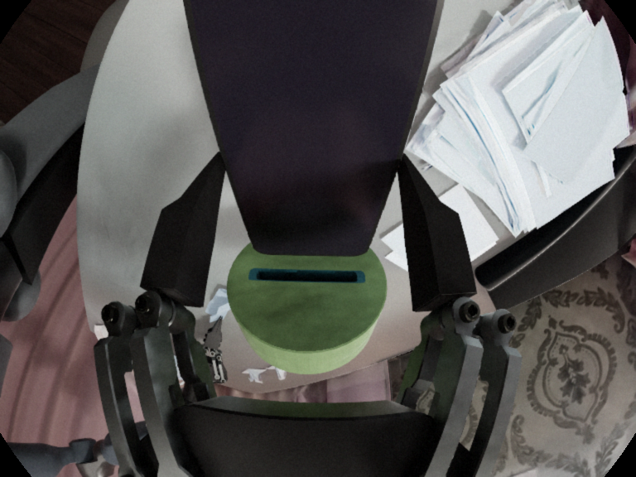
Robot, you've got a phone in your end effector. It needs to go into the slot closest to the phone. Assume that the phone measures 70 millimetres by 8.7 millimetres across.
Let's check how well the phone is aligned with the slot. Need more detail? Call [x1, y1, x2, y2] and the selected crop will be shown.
[120, 0, 490, 370]
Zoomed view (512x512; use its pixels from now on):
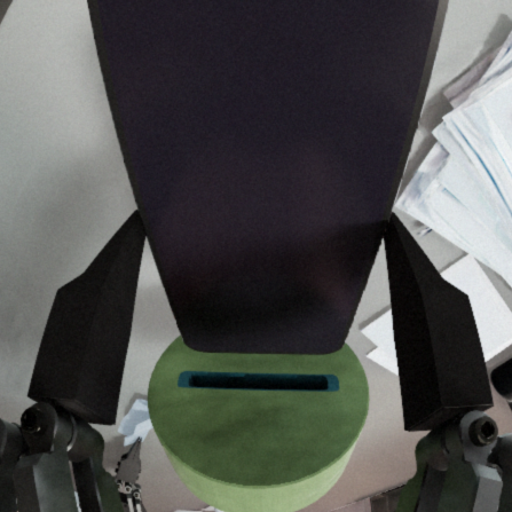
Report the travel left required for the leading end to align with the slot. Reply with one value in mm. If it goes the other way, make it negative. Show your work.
Leading end at (263, 347), slot at (258, 381)
Gap along the axis ≈ 25.2 mm
Pushed straight in, it lands at (263, 381)
Its miss has a component of 5.9 px right
Scale that way ≈ 2.0 px/mm
Offset = 5.9 / 2.0 = 3.0 mm
Answer: 3.0
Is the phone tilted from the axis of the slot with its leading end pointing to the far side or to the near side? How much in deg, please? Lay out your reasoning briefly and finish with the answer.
If it were straight, the phone would be seen about 43° from end-on
It's seen about 29° from end-on
Its back end leans 43 - 29 = 14° to the near side, so its leading end points to the far side
Answer: 14° to the far side
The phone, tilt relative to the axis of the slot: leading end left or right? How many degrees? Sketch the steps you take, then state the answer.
Leading end at (263, 347)
50 mm back along its center line: (263, 273)
If it were straight, that would be at (263, 250)
The difference has a component of 0.5 px left
At about 2.91 px/mm, that's 0.5 / 2.91 = 0.2 mm
Its back end leans asin(0.2 / 50) = 0° that way
Answer: 0°
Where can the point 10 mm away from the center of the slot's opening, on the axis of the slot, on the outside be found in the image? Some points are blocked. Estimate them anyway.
(257, 368)
